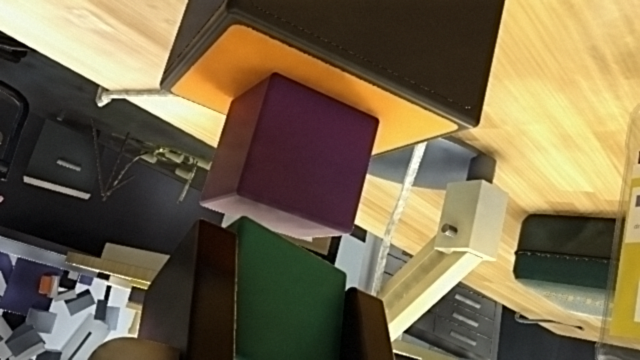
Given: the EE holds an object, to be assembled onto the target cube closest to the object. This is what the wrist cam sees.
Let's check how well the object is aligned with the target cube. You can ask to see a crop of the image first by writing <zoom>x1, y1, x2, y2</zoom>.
<zoom>100, 60, 400, 360</zoom>
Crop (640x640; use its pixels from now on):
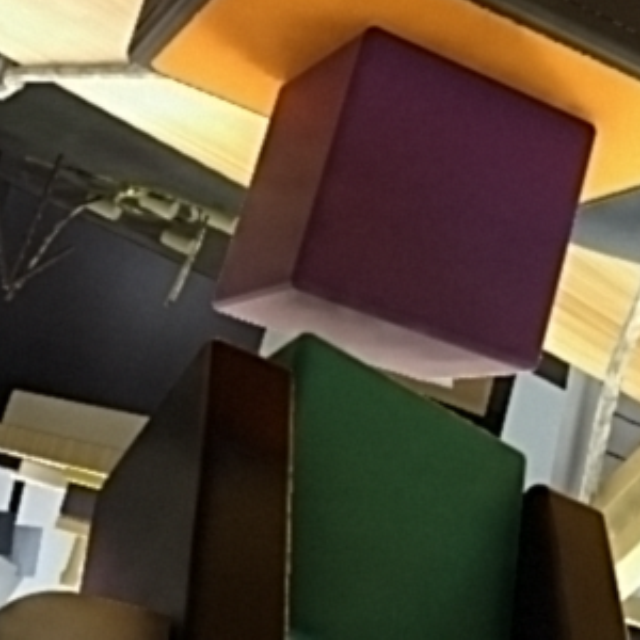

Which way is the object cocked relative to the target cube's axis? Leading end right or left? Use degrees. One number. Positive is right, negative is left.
-4

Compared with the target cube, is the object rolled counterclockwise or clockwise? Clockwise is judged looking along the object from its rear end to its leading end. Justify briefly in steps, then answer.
Across its leading end, its midline runs from (223, 381) to (442, 497)
Matched to the target cube, that would run from (212, 390) to (454, 490)
So it's rolled about 9° clockwise
Final answer: Clockwise

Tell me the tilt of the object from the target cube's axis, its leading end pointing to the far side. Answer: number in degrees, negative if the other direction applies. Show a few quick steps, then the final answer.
If it were straight, the object would be seen about 85° from end-on
It's seen about 59° from end-on
Its rear end leans 85 - 59 = 26° to the near side, so its leading end points to the far side
Final answer: 26

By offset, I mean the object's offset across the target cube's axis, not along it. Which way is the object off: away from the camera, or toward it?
toward

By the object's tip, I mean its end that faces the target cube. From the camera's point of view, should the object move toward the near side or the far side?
Toward the far side.

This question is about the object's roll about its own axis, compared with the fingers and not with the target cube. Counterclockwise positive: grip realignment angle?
+7°

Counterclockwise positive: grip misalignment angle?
-7°

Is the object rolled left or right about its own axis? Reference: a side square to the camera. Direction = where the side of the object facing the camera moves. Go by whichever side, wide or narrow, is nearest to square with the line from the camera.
Right
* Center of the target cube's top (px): (366, 340)
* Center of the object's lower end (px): (337, 442)
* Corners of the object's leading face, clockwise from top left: (149, 432), (306, 323), (532, 452), (363, 537)
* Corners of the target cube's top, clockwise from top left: (205, 308), (290, 285), (541, 375), (424, 383)
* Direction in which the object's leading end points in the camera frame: [0.10, -0.76, 0.64]
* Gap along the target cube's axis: 10.5 mm
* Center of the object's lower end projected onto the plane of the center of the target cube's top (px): (368, 332)
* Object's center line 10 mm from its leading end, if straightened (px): (307, 550)
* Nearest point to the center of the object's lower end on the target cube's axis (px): (336, 446)
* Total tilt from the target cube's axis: 26°
